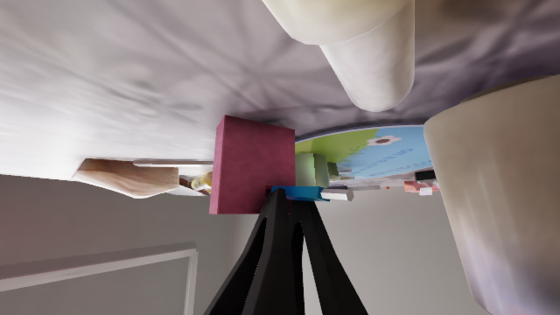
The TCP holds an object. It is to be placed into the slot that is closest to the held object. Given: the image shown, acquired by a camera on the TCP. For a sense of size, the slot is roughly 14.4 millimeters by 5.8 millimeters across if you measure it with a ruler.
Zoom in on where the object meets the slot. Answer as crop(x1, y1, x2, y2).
crop(240, 150, 340, 250)
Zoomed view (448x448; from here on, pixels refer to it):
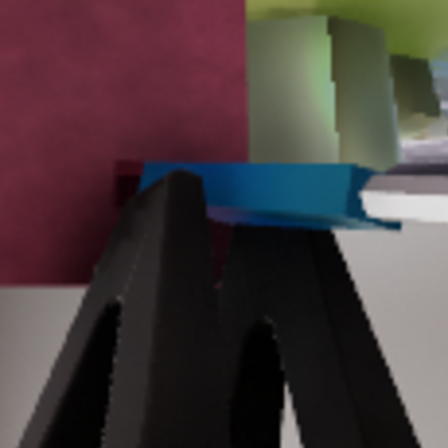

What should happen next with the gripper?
Tilt the object's back end 5° toward the top of the picture, pivoting on its leading end. Twist it 11° counterclockwise, as seen from its back end. Shift the object 1.4 mm toward the top of the picture and 2.4 mm to the near side. Then slide it straight in.

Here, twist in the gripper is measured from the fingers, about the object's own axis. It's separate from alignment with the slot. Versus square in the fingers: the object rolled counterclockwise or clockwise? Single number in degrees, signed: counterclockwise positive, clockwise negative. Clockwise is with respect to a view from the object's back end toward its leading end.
1

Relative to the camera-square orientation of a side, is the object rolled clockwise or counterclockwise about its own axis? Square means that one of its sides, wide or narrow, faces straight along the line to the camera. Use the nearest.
Clockwise

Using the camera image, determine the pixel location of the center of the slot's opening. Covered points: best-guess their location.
(165, 185)

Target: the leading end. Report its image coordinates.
(185, 193)

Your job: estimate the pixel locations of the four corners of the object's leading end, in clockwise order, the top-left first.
(144, 161), (232, 187), (225, 223), (136, 199)

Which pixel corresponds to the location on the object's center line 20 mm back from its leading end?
(268, 196)

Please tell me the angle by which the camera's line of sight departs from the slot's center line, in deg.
28

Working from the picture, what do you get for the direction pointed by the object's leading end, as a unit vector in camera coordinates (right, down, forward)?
[-0.45, 0.13, 0.88]

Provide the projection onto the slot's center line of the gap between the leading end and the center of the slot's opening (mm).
0.8

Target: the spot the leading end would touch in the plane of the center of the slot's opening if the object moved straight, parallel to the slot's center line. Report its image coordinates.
(182, 193)
